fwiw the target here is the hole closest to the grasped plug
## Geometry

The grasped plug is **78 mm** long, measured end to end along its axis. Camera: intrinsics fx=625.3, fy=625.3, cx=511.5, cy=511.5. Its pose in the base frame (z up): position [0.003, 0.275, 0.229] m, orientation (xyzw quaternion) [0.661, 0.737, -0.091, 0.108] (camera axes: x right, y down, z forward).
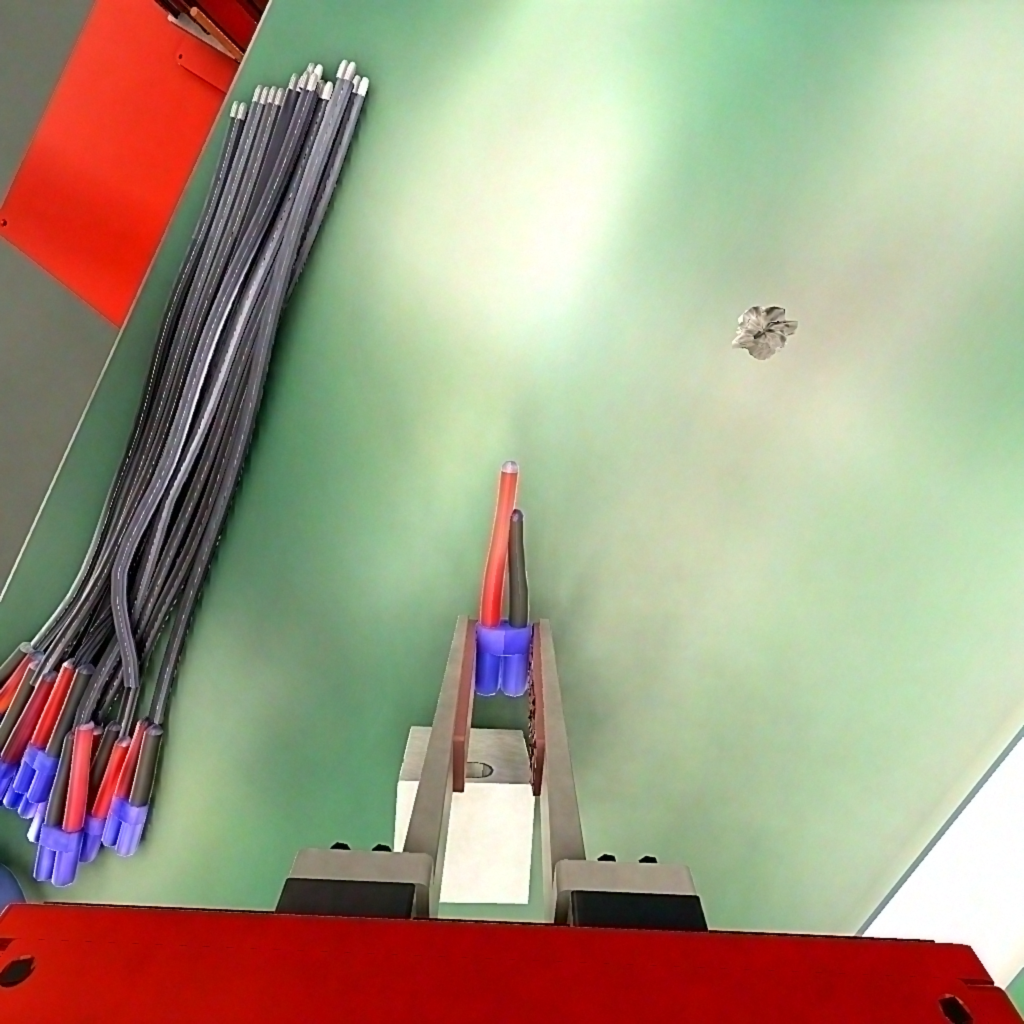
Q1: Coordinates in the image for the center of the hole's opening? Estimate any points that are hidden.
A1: [460, 769]

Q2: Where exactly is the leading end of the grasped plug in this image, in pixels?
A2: [499, 689]

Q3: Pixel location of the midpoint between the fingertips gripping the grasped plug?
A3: [503, 643]

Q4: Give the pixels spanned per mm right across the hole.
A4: 3.1

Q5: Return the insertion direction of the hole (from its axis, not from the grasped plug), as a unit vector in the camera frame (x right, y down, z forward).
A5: [-0.06, 1.00, 0.03]

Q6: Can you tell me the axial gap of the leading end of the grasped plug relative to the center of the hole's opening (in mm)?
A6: 24 mm

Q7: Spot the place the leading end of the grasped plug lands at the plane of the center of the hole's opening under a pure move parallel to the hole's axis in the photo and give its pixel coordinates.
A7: [495, 760]

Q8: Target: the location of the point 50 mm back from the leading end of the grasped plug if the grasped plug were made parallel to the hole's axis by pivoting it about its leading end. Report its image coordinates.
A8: [509, 540]

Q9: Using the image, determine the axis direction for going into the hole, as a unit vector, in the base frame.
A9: [1.00, 0.04, 0.00]

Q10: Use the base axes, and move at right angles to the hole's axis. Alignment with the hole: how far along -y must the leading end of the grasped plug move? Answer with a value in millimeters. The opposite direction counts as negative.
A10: +8

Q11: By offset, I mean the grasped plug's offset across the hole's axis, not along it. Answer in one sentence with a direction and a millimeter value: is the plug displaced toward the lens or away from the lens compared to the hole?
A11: It is displaced 8 mm away from the lens.

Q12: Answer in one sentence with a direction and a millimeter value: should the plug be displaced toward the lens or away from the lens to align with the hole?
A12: It should be displaced 8 mm toward the lens.

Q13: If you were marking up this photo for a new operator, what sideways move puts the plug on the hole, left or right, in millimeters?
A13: Left, 11 mm

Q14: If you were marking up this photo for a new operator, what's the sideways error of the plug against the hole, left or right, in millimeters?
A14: Right, 11 mm

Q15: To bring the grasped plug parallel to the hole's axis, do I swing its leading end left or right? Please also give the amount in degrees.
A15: Left, 0.3°

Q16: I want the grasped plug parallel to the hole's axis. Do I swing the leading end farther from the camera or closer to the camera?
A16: Closer

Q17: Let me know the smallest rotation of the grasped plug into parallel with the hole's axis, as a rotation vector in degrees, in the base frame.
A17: [1, -15, 4]

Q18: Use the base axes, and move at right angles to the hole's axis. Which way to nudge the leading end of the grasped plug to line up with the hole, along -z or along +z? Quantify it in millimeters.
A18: +z, 11 mm

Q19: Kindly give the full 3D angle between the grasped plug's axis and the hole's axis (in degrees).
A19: 15.5°
